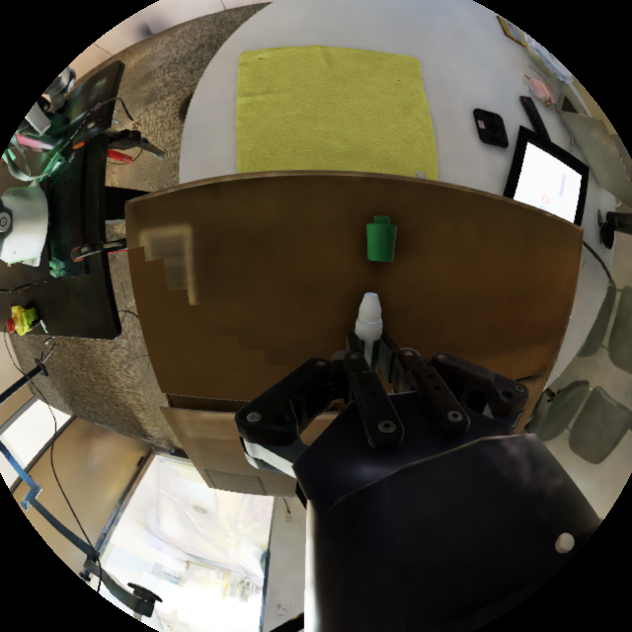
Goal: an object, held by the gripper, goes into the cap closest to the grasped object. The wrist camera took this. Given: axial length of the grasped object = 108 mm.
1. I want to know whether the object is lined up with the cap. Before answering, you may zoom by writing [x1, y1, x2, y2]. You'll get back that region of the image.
[320, 220, 450, 350]
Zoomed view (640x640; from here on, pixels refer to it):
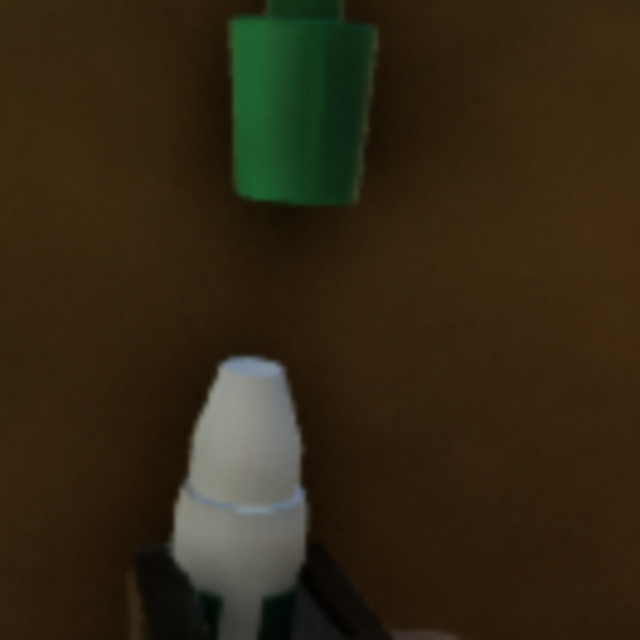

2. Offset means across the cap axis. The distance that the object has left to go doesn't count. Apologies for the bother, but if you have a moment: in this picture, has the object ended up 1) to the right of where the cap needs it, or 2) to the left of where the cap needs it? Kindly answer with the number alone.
2

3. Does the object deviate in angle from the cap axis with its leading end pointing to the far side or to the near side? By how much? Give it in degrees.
2° to the near side

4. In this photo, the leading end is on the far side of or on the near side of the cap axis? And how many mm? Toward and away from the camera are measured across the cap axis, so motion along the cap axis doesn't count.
Unclear from this view: probably between 26 mm to the near side and 0 mm. I'd look again from closer, or from another side.

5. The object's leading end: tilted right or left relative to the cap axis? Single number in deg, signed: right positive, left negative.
0

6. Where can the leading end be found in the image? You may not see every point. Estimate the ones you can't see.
[252, 366]

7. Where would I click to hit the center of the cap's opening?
[296, 196]

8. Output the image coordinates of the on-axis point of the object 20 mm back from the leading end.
[241, 512]

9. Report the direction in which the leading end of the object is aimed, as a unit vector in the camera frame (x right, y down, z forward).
[0.00, -0.93, -0.36]

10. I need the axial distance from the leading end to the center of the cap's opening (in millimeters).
21

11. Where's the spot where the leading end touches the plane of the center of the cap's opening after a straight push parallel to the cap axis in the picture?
[262, 201]
